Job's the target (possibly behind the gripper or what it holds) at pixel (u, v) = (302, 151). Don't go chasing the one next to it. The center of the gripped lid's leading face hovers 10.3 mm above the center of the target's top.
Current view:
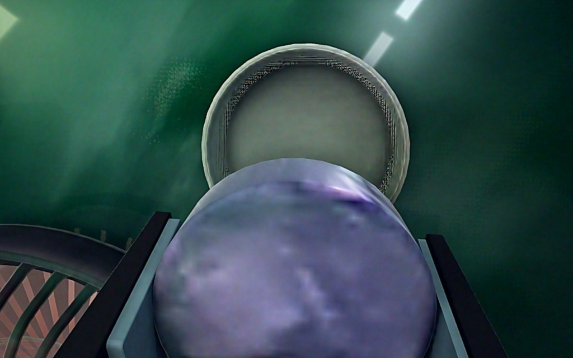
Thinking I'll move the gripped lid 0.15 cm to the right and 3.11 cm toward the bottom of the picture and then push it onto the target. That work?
No. That move goes the wrong way. Swing the gripped lid's tail end 4° to the left and 10° toward the top of the picture, pivoting on its leading end. Move the gripped lid 0.15 cm to the right and 3.11 cm toward the top of the picture. Then guide it straight on.
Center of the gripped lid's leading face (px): [294, 271]
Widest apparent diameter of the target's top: 210 px
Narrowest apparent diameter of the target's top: 207 px
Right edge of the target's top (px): [410, 152]
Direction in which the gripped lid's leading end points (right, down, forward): [0.04, -0.31, 0.95]
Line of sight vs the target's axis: 5°
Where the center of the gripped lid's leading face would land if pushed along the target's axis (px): [297, 258]
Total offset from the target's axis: 3.11 cm
